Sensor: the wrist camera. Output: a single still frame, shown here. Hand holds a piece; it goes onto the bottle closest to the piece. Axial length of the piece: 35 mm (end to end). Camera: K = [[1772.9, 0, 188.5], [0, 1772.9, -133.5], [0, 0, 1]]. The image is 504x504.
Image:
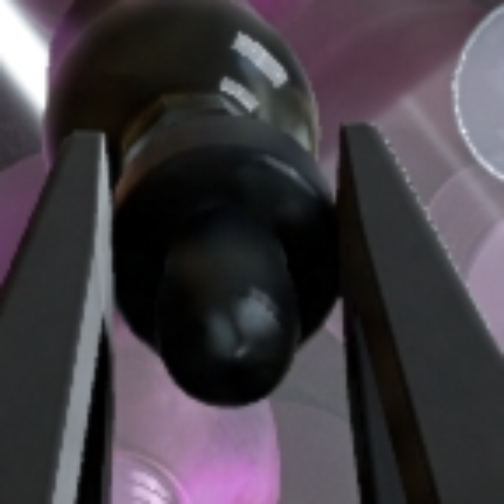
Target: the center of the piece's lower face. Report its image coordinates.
(223, 221)
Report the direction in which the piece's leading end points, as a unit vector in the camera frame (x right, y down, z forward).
[0.01, -0.11, 0.99]
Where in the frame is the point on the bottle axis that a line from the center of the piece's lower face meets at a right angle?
(223, 244)
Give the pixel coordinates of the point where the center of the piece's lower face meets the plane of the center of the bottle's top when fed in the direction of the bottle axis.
(198, 159)
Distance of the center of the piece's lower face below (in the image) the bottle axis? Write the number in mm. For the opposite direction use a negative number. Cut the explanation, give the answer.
-2.2
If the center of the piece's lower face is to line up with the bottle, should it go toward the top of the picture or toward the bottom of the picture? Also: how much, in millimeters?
2.2 mm down
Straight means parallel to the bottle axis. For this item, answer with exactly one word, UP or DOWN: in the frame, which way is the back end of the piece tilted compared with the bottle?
DOWN
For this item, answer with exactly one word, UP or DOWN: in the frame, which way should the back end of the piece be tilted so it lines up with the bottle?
UP
